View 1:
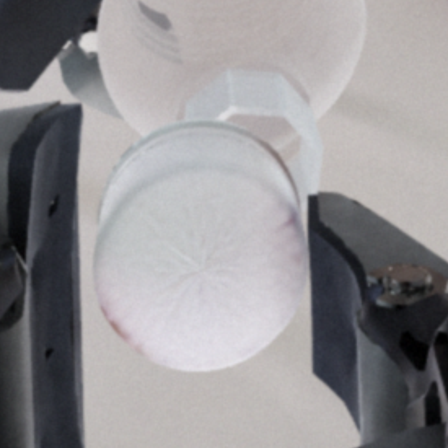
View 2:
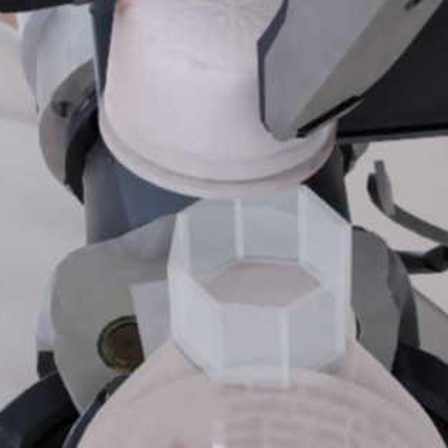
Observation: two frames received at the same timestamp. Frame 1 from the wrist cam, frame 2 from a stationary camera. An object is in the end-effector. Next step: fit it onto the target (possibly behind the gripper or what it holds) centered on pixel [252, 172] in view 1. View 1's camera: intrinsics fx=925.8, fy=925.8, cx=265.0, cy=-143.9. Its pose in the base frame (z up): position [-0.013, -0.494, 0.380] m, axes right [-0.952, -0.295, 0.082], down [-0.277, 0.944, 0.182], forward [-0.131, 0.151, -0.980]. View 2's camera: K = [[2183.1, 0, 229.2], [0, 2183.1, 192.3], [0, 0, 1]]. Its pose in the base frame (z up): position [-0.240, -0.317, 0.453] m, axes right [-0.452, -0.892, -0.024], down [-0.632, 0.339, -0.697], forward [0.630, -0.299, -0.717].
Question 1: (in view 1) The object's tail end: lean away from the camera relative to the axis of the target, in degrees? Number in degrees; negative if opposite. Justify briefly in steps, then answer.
If it were straight, the object would be seen about 32° from end-on
It's seen about 24° from end-on
Its tail end leans 32 - 24 = 8° nearer to the camera, so its leading end points further from the camera
Final answer: -8
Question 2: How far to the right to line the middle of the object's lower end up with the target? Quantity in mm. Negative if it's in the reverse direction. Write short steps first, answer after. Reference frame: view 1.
Leading end at [199, 217], target at [252, 172]
Gap along the axis ≈ 16.7 mm
Pushed straight on, it lands at [198, 166]
Its miss has a component of 52.7 px to the left
Scale that way ≈ 5.44 px/mm
Offset = 52.7 / 5.44 = 9.7 mm
Final answer: +9.7
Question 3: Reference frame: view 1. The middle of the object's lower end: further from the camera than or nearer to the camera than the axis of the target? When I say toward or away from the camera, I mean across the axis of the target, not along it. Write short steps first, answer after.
View 1: leading end at [199, 217], target at [252, 172]
View 2: leading end at [217, 122], target at [259, 245]
Let g be the gap along the axis, d the offset away from view 1's camera, and s the offset to the right in view 1
s ≈ -9.7 mm
In view 1 it looks 5.7 mm out along the axis: 0.49 g + 0.87 d + 0.05 s = 5.7
In view 2 it looks 17.5 mm out along the axis: 0.68 g - 0.54 d - 0.5 s = 17.5
Solving: g = 16.8 mm, d = -2.3 mm
Final answer: nearer
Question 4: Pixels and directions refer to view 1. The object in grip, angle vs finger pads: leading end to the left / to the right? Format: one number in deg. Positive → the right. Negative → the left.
0
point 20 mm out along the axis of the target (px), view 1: [260, 236]
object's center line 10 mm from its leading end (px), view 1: [200, 245]
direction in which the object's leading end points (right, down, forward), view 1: [-0.08, -0.04, 1.00]
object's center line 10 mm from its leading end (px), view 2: [222, 65]
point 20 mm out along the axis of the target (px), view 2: [257, 146]
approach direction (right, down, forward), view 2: [0.02, 0.70, 0.72]
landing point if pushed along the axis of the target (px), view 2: [220, 204]
